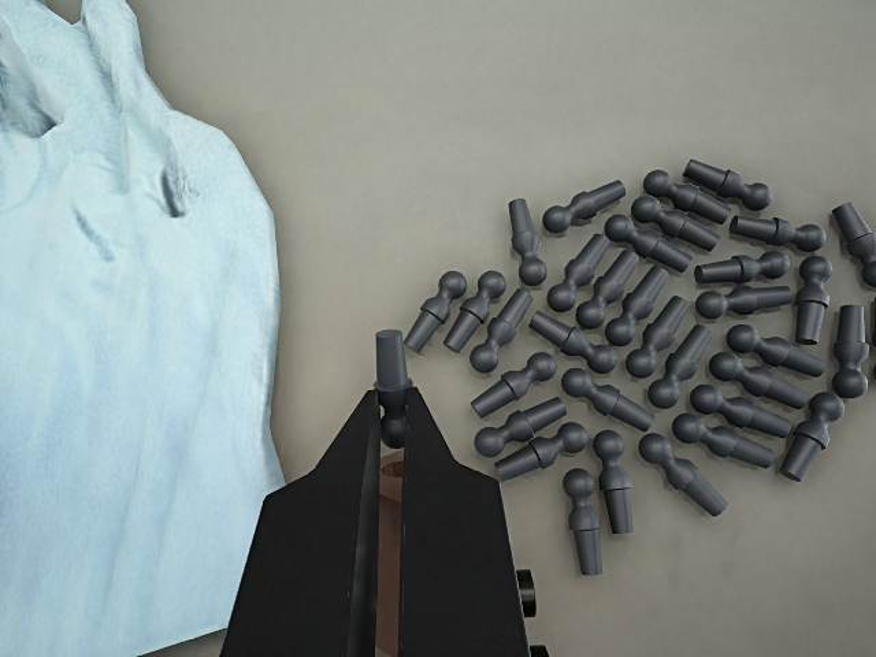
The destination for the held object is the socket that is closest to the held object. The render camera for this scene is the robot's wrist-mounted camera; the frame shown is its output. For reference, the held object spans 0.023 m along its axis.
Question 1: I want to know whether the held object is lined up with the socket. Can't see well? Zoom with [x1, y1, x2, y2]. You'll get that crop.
[240, 280, 510, 550]
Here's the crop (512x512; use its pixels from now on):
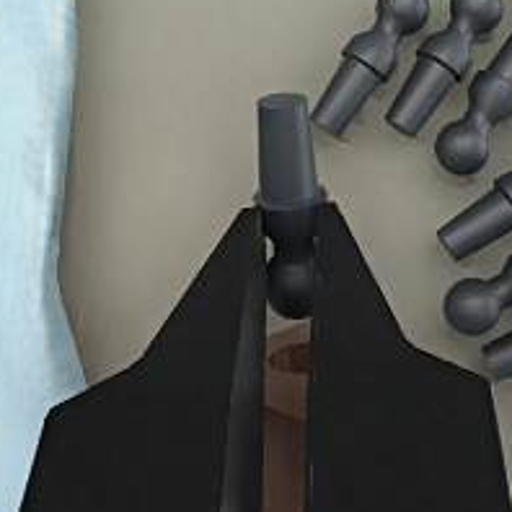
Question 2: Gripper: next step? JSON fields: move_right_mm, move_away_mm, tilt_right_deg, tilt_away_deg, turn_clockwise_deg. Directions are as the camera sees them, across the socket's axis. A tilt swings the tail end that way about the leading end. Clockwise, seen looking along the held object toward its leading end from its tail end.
{"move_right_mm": 0.5, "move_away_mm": 0.4, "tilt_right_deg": 1, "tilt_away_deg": 11, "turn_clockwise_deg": 0}
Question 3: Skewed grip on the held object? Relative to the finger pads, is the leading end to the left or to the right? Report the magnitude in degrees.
0°
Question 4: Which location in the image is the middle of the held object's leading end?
(300, 315)
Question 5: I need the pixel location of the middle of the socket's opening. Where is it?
(307, 357)
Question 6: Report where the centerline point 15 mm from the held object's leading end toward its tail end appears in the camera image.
(288, 178)
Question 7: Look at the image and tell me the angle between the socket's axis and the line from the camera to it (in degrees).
68
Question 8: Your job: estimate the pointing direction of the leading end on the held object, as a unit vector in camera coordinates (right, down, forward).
[0.05, 0.94, 0.33]
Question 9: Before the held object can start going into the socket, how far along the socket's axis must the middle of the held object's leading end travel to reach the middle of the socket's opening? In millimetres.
5 mm
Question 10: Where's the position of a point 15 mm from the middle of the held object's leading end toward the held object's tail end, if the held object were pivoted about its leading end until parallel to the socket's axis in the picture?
(291, 169)
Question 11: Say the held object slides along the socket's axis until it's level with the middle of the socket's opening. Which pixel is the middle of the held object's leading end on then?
(302, 359)
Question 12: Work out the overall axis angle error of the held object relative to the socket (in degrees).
11
